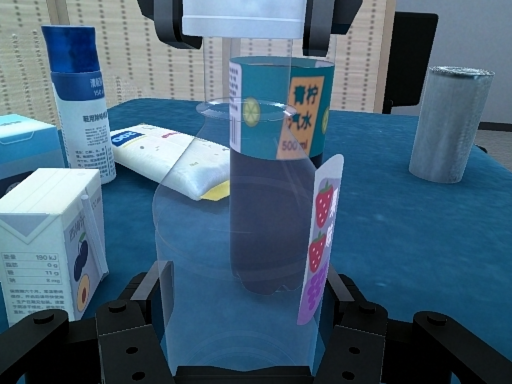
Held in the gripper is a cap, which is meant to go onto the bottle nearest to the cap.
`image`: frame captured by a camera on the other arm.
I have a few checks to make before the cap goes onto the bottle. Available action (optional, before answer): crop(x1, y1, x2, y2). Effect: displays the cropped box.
crop(150, 0, 370, 220)
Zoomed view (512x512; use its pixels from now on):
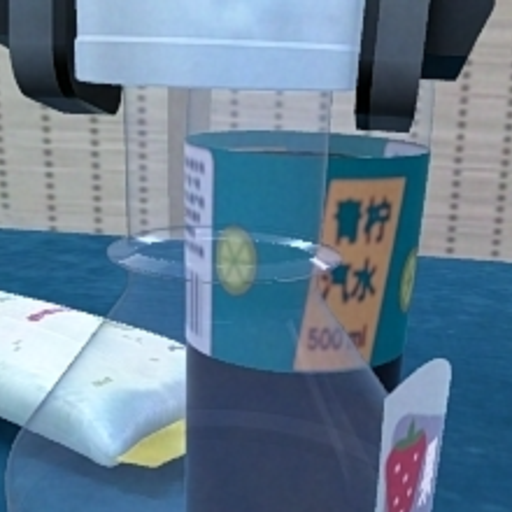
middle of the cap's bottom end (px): (220, 84)
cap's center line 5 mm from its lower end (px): (221, 37)
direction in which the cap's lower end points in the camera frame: [-0.03, 0.91, 0.42]
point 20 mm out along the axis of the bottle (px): (229, 73)
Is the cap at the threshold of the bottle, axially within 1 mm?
no
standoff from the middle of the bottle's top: 19 mm
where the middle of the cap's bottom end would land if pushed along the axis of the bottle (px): (217, 246)
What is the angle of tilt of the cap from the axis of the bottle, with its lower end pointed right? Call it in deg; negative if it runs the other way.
0
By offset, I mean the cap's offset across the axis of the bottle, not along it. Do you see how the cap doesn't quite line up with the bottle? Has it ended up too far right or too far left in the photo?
It's ended up too far left.
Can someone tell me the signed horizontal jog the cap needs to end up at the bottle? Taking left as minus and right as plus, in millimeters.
+1 mm
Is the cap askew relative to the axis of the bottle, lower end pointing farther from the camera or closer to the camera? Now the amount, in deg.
closer, 1°
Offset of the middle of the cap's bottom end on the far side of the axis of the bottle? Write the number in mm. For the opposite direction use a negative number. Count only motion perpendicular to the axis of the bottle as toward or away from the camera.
-2
